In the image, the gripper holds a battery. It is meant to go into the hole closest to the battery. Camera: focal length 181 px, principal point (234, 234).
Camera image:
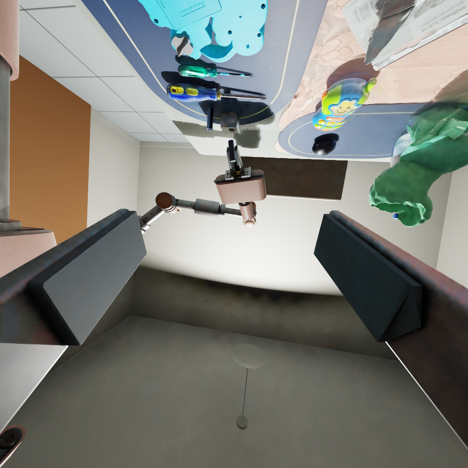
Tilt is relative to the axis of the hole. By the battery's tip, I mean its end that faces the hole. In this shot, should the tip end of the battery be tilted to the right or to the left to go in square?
It should be tilted to the right.
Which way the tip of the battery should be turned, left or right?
It should be turned to the right.
